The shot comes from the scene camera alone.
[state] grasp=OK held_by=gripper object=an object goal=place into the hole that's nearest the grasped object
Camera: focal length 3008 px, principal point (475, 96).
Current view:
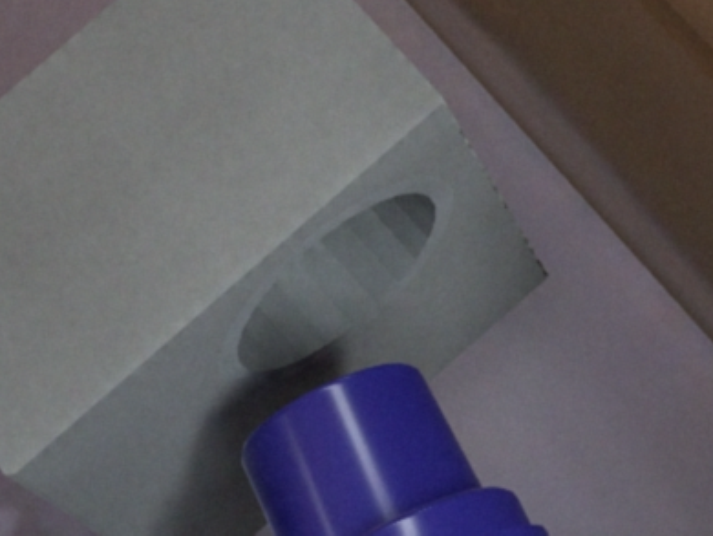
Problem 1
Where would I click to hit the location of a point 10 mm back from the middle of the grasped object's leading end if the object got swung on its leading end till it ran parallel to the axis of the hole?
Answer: (378, 469)
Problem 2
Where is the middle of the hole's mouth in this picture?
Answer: (338, 283)
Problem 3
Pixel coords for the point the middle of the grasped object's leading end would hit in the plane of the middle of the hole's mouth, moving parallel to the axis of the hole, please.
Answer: (274, 346)
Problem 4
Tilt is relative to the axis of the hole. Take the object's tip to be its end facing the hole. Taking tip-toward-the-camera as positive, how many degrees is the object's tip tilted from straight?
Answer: 3 degrees
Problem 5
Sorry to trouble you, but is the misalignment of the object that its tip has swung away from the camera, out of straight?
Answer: No
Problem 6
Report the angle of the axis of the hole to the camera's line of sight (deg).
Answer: 70 deg
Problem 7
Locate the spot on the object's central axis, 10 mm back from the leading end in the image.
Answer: (363, 481)
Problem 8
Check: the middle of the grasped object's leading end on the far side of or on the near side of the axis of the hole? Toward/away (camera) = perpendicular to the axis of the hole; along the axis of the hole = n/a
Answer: far side
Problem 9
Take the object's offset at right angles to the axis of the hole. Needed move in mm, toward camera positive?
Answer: 2.1 mm
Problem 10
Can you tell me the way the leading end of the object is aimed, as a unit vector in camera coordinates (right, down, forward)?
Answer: [-0.44, -0.84, 0.32]
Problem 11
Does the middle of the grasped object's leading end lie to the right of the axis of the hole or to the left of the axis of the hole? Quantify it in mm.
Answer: left, 11.0 mm
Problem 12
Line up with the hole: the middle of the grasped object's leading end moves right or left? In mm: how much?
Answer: right, 11.0 mm
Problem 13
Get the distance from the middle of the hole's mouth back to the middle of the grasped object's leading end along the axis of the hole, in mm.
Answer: 10.8 mm
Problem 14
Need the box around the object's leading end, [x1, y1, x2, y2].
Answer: [237, 358, 417, 459]
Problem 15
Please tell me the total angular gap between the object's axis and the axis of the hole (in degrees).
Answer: 14 deg
